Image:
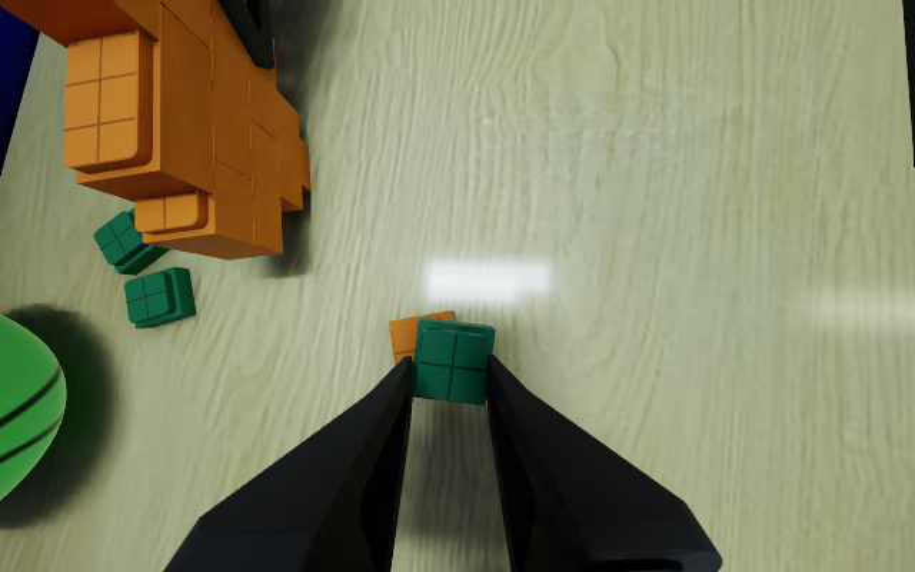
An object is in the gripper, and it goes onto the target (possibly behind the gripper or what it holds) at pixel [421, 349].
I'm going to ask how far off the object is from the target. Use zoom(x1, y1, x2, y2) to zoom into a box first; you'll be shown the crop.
zoom(340, 230, 560, 450)
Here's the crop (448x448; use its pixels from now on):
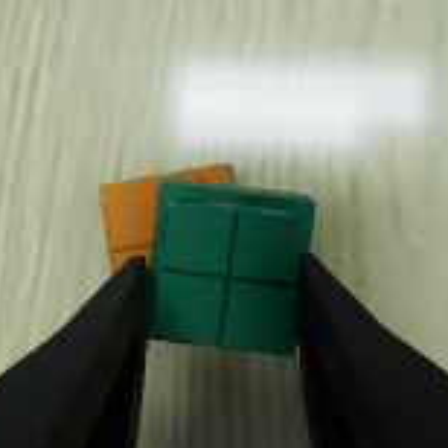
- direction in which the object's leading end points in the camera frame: [-0.03, -0.01, 1.00]
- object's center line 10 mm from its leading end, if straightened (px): [222, 265]
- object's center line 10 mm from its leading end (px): [228, 271]
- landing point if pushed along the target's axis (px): [231, 251]

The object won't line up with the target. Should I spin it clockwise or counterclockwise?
Spin it 18° counterclockwise.
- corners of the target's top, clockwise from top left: [102, 195], [212, 175], [231, 290], [119, 309]

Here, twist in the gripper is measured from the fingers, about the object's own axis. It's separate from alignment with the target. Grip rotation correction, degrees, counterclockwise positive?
+8°

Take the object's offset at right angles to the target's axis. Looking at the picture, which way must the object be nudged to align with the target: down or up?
Up

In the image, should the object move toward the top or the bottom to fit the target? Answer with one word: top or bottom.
top
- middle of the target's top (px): [165, 242]

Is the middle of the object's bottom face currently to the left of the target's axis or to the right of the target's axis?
right

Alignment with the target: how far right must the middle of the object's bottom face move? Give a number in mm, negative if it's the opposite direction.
-15.5

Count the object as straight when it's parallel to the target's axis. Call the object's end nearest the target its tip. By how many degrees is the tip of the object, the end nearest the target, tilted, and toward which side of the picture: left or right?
6° to the left

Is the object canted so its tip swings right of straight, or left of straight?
Left
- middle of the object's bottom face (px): [227, 257]
